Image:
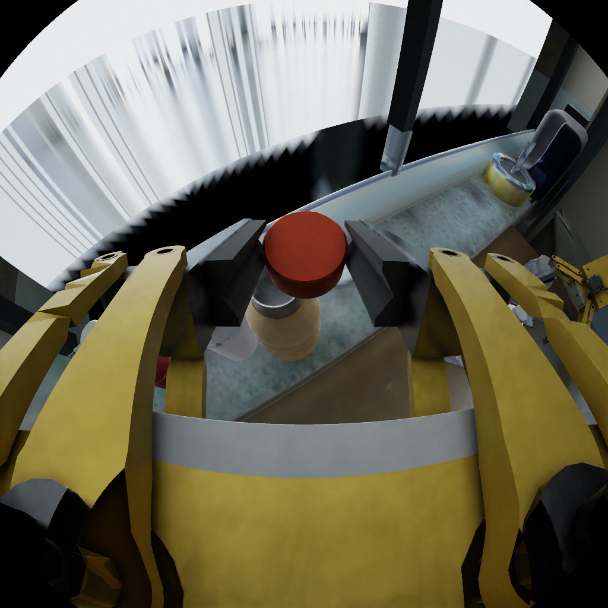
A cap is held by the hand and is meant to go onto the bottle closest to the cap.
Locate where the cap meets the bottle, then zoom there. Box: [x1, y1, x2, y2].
[190, 180, 370, 360]
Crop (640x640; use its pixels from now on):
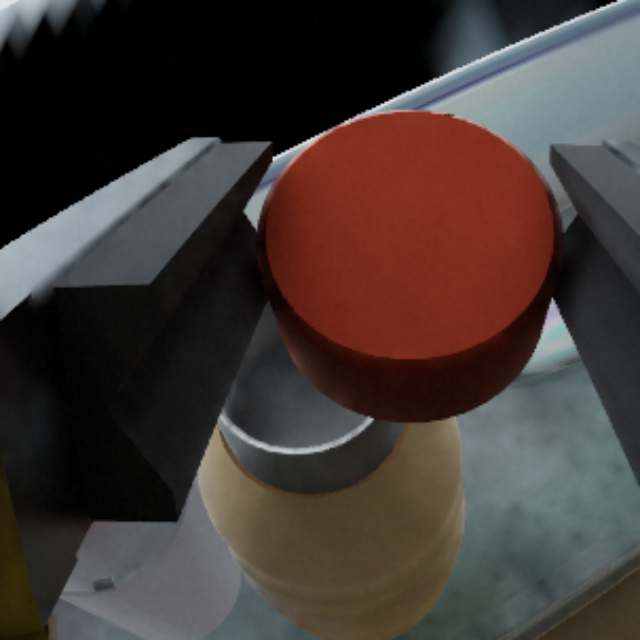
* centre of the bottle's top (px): (301, 364)
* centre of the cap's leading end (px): (411, 294)
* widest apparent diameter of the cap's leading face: 269 px
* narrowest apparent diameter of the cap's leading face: 240 px
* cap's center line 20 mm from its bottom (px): (409, 225)
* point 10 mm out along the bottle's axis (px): (293, 337)
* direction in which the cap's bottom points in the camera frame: [0.02, 0.29, 0.96]
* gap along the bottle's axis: 27.8 mm
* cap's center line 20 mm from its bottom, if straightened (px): (408, 213)
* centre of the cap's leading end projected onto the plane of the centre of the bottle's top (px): (414, 377)
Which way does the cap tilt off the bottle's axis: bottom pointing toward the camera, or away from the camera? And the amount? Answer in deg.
away, 5.3°
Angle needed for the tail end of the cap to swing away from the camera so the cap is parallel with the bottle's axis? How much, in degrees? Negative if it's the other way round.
5.3
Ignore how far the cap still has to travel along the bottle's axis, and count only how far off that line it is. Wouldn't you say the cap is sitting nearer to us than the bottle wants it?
Yes
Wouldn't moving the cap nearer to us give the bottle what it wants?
No
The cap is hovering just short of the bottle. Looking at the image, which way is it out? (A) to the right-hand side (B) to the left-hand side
A
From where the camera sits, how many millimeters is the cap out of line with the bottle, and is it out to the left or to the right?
19.2 mm, to the right
